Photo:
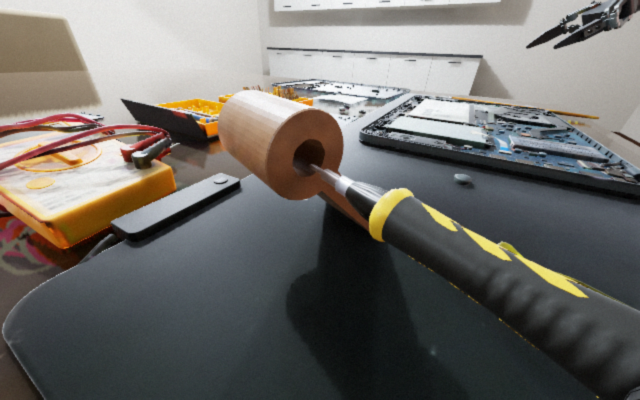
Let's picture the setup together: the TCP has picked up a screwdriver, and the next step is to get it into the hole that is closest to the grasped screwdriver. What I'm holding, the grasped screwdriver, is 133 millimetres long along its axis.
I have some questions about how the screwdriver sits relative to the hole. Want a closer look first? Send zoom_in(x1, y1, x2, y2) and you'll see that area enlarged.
zoom_in(270, 100, 370, 200)
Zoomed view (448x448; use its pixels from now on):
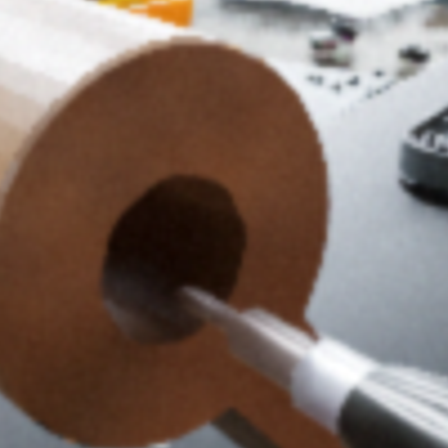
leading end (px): (176, 289)
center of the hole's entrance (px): (176, 262)
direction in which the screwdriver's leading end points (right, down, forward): [-0.61, -0.45, 0.65]
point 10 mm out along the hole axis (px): (258, 307)
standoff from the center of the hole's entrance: 0 mm
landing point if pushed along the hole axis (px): (175, 288)
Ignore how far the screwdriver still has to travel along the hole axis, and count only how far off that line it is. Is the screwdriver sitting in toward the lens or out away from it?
out
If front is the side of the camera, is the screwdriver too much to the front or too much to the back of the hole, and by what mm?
Too much to the back, 1 mm.
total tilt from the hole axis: 1 degree
